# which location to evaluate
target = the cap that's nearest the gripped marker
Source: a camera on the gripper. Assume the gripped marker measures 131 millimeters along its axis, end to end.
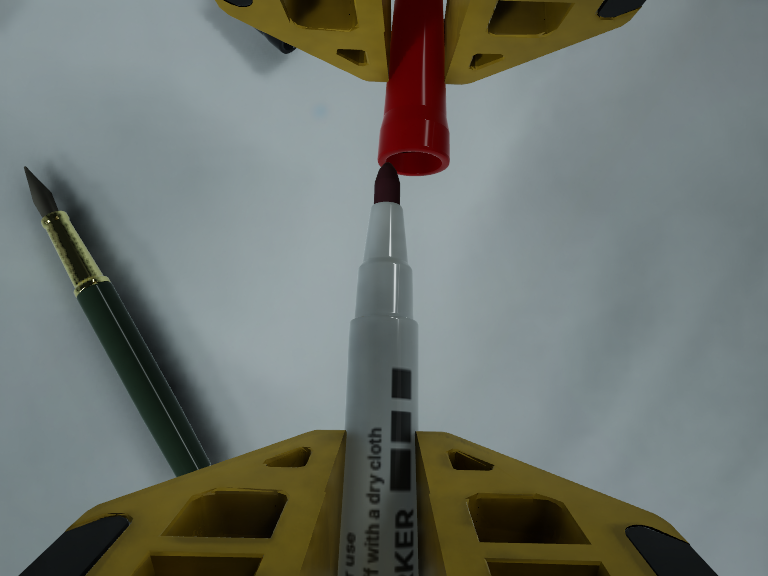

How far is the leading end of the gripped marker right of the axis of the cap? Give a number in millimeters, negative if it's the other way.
-4.7

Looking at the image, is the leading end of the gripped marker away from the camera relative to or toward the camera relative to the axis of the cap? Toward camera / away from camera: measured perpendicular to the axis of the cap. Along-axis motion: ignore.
toward

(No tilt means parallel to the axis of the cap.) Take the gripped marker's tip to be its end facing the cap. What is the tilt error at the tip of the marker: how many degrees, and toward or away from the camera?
6° away from the camera

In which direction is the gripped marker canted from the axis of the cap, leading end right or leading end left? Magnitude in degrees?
left, 1°

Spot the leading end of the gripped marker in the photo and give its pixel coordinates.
[387, 163]

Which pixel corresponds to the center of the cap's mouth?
[413, 163]

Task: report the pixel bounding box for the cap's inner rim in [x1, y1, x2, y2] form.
[386, 152, 440, 173]

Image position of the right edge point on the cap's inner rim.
[441, 164]

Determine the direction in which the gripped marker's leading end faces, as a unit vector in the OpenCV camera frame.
[0.02, -0.96, 0.28]

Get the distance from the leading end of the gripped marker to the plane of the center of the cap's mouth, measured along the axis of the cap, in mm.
3.5 mm

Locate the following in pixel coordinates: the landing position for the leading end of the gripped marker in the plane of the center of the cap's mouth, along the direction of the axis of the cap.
[388, 145]

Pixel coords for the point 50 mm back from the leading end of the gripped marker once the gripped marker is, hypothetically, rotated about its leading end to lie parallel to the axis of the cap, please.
[374, 454]
